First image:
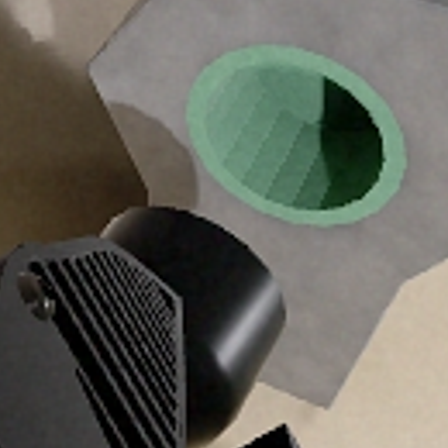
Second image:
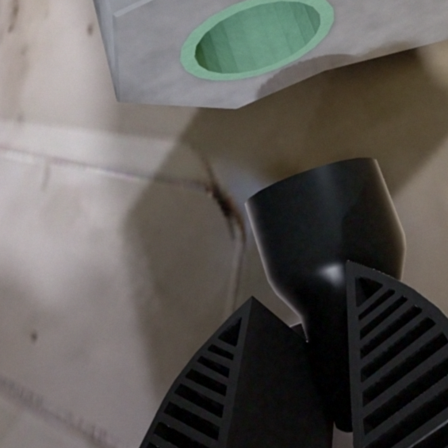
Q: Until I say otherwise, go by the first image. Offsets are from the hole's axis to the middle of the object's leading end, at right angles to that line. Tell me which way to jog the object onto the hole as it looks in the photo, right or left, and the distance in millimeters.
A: Right, 2.7 millimeters
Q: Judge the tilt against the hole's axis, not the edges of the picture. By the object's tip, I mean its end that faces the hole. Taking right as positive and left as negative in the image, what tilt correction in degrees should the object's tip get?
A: -3°
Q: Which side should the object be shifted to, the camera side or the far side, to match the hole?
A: The camera side, 2.1 mm.
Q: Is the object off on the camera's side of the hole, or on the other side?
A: the other side
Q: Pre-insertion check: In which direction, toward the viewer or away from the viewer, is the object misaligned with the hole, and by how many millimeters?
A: Away from the viewer, 2.1 mm
